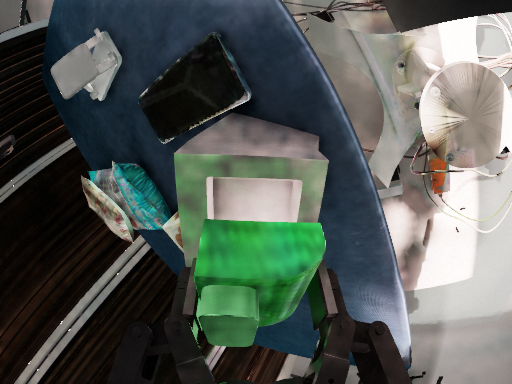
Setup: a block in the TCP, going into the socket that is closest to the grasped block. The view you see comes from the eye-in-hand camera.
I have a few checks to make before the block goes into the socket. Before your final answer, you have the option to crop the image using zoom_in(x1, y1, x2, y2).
zoom_in(120, 104, 400, 384)
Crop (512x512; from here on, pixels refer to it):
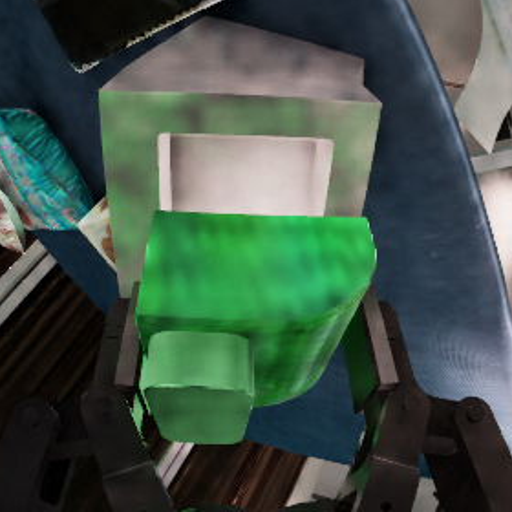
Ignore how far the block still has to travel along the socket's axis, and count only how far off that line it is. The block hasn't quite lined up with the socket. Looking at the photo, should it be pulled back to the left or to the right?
It should be pulled back to the left.
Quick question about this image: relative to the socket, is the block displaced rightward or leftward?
It's displaced rightward.
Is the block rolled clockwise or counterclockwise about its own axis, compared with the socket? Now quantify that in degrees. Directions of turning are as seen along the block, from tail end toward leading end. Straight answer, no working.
1 degree clockwise
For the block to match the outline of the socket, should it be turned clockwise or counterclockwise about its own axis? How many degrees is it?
1 degree counterclockwise
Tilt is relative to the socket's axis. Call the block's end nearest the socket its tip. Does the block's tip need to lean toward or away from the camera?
It needs to lean away from the camera.
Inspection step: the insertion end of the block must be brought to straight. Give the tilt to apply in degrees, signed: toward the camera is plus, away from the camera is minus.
-15°
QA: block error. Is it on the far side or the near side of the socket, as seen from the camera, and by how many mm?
Far side, 4.1 mm
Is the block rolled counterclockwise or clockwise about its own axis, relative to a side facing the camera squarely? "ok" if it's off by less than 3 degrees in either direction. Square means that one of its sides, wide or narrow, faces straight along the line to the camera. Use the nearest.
Clockwise
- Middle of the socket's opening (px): (242, 219)
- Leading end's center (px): (253, 280)
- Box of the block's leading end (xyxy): [152, 205, 369, 328]
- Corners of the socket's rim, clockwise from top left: (157, 131), (335, 139), (311, 287), (165, 283)
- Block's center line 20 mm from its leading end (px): (254, 332)
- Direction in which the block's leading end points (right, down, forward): [-0.02, -0.63, 0.77]
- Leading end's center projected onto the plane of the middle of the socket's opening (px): (250, 227)
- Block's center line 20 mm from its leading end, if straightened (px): (255, 323)
